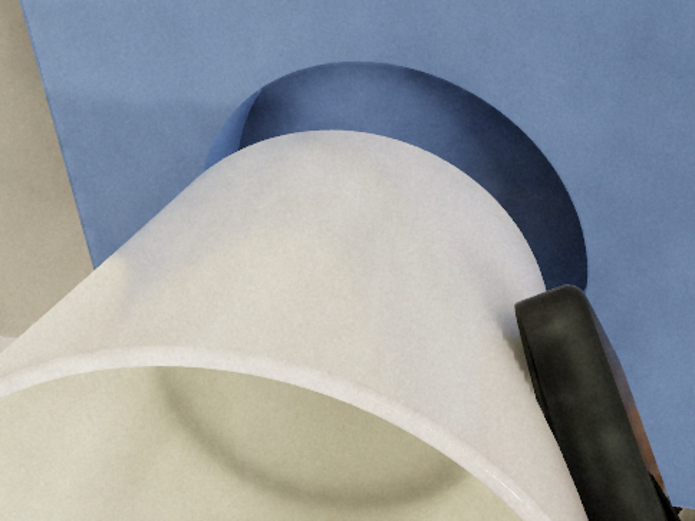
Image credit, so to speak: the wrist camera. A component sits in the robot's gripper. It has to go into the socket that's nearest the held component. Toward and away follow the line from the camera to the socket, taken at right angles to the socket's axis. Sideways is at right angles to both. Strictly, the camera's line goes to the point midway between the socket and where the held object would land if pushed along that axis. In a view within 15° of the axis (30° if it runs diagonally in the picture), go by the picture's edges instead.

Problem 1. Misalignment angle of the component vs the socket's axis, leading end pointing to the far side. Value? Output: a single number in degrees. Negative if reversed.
15
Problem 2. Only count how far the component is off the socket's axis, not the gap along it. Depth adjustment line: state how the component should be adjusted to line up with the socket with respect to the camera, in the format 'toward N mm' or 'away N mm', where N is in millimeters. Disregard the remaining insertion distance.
toward 3.8 mm
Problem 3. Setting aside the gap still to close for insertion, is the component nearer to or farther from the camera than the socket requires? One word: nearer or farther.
farther
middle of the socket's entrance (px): (380, 251)
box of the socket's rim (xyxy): [199, 61, 587, 413]
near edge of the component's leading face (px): (439, 154)
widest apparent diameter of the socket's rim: 408 px
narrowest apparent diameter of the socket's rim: 327 px
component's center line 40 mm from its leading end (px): (294, 468)
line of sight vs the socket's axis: 36°
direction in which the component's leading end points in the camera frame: [0.16, -0.30, 0.94]
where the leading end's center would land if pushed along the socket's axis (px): (375, 268)
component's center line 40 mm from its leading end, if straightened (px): (230, 502)
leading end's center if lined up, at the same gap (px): (344, 308)
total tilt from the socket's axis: 16°
